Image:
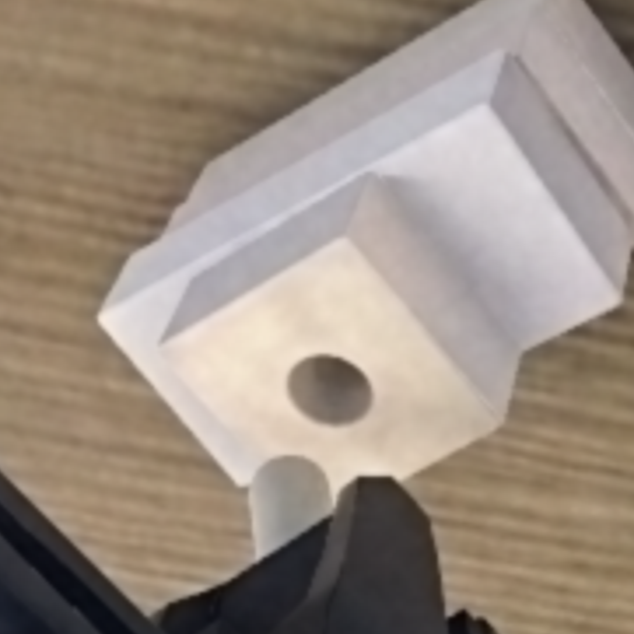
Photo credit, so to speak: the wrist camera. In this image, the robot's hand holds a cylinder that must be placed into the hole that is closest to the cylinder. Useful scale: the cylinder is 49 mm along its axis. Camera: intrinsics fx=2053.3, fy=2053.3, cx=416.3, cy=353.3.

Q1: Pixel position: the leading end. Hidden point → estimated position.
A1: (289, 491)
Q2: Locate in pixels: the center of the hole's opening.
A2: (329, 391)
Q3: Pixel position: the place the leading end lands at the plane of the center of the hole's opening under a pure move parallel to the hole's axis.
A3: (322, 404)
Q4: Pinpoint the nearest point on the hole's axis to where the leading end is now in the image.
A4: (297, 478)
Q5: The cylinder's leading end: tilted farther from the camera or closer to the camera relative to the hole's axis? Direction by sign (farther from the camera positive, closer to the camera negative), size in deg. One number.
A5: +18
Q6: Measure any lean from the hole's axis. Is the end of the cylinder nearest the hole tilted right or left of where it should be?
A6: left
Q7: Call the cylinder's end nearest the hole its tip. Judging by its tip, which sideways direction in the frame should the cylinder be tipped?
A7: Right
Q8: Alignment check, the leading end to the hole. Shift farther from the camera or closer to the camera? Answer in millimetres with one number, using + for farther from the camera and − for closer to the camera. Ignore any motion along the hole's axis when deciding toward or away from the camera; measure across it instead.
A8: -2.1
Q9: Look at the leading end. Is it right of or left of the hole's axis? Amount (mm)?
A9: Left, 0.3 mm
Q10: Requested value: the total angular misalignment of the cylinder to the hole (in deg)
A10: 22°
